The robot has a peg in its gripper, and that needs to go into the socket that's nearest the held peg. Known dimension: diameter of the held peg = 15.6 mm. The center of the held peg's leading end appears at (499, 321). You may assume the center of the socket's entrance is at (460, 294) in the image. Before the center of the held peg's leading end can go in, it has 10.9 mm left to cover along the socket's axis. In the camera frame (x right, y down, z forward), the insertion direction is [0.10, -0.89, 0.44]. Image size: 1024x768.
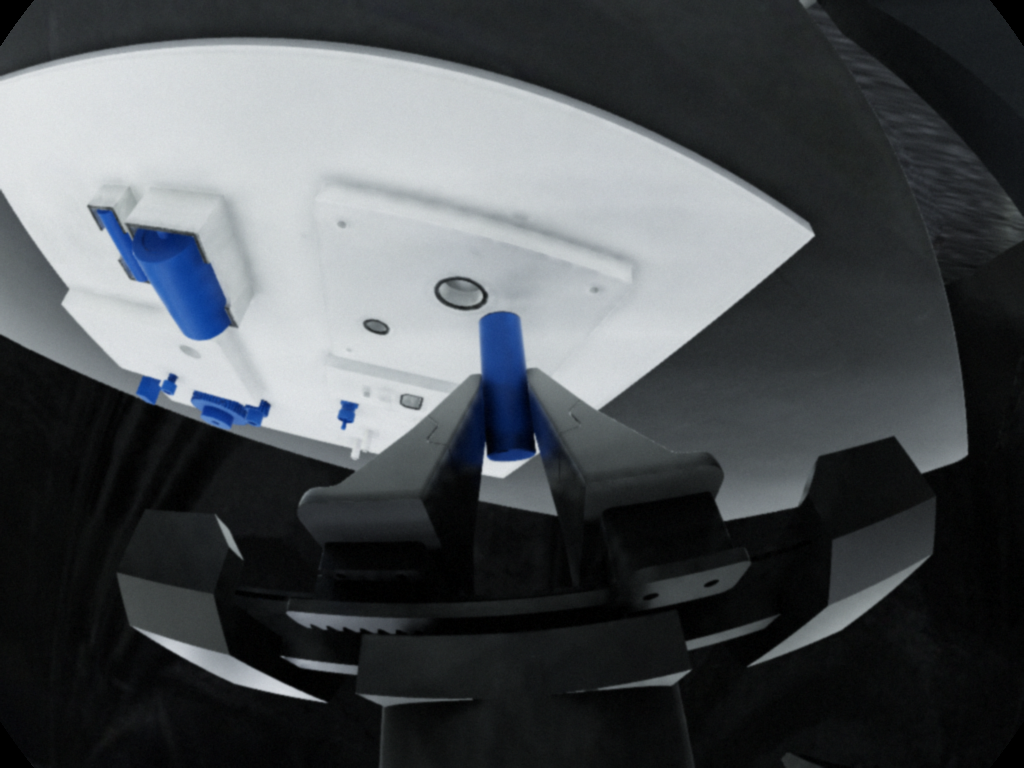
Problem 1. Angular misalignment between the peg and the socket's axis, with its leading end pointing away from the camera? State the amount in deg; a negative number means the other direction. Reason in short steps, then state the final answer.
Leading end at (499, 321)
30 mm back along its center line: (506, 400)
If it were straight, that would be at (489, 397)
The difference has a component of 1.3 px away from the camera
At about 1.26 px/mm, that's 1.3 / 1.26 = 1.0 mm
Its rear end leans asin(1.0 / 30) = 2° that way, so its leading end points toward the camera
Final answer: -2

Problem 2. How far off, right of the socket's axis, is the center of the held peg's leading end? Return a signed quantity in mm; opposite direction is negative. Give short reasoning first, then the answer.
Leading end at (499, 321), socket at (460, 294)
Gap along the axis ≈ 10.9 mm
Pushed straight in, it lands at (503, 298)
Its miss has a component of 42.4 px right
Scale that way ≈ 2.67 px/mm
Offset = 42.4 / 2.67 = 15.9 mm
Final answer: 15.9

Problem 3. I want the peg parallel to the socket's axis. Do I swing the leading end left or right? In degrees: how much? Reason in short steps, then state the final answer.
Leading end at (499, 321)
30 mm back along its center line: (506, 400)
If it were straight, that would be at (489, 397)
The difference has a component of 17.8 px right
At about 3.05 px/mm, that's 17.8 / 3.05 = 5.8 mm
Its rear end leans asin(5.8 / 30) = 11° that way, so its leading end points left
Final answer: right, 11°
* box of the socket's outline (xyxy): [438, 279, 482, 307]
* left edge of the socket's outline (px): (438, 290)
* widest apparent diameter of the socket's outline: 45 px
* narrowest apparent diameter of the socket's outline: 27 px
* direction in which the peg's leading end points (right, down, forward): [-0.09, -0.92, 0.38]
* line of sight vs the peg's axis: 59°
